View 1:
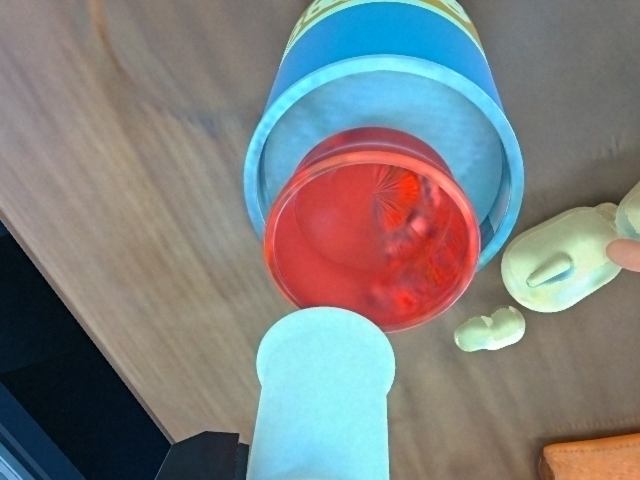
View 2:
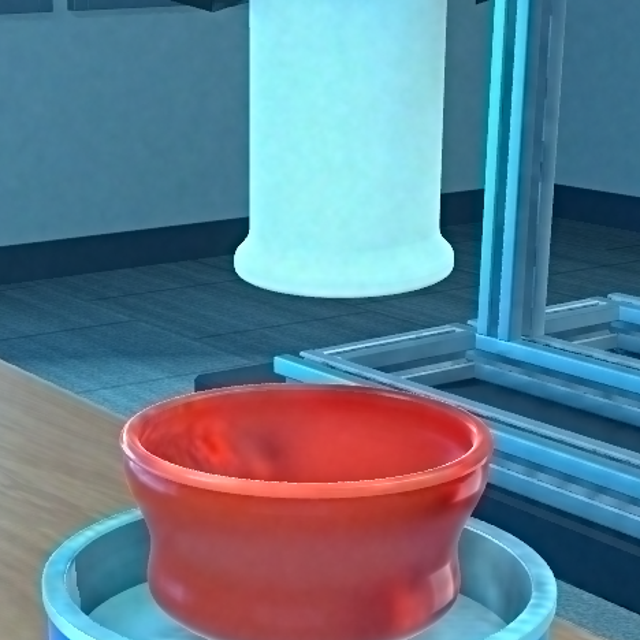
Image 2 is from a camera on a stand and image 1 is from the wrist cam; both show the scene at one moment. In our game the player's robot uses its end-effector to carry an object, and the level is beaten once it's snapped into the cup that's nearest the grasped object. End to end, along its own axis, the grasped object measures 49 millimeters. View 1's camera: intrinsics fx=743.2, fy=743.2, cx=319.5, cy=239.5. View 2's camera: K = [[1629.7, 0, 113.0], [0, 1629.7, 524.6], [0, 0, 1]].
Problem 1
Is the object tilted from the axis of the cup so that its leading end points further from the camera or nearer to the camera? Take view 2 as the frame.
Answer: Further
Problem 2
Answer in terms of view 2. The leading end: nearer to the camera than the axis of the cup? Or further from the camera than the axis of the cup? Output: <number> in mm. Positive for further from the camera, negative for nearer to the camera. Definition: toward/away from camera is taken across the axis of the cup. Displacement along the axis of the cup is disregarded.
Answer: 19
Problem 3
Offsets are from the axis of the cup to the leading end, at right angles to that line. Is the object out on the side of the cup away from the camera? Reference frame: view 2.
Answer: Yes
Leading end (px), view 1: [325, 362]
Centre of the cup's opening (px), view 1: [370, 252]
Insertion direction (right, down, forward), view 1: [0.07, -0.54, 0.84]
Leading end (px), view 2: [343, 268]
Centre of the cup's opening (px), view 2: [304, 428]
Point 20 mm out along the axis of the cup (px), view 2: [307, 273]
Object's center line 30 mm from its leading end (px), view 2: [346, 38]
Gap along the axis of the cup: 17 mm
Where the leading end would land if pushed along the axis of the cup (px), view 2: [340, 390]
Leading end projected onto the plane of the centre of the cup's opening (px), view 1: [330, 312]
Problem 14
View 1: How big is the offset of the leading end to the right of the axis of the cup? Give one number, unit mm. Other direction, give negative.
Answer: -8
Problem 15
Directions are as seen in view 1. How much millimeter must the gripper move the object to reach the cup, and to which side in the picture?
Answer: 8 mm to the right
